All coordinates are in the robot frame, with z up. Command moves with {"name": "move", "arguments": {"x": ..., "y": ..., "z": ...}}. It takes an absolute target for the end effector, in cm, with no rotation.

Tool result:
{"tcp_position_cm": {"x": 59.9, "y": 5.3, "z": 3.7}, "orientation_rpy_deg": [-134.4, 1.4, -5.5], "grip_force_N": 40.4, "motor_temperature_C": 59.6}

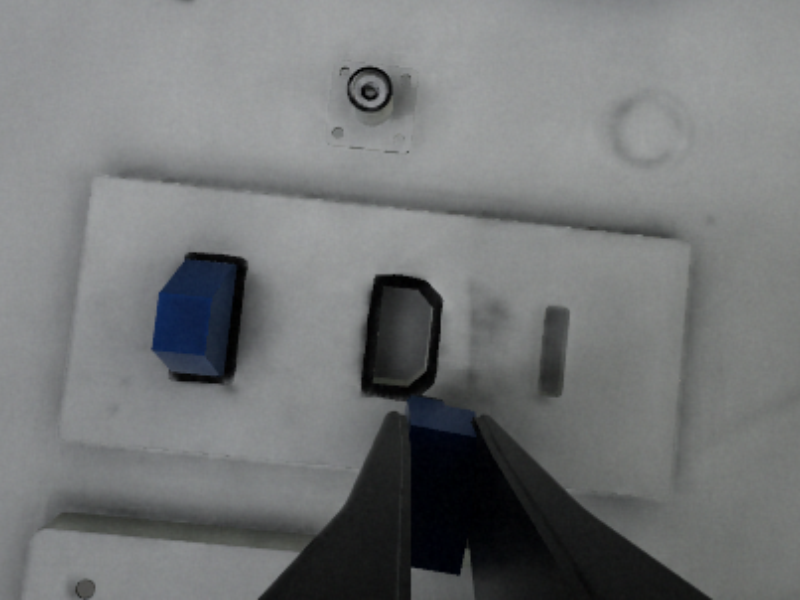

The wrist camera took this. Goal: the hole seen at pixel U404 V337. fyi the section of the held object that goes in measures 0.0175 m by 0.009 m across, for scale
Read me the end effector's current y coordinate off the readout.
5.3 cm
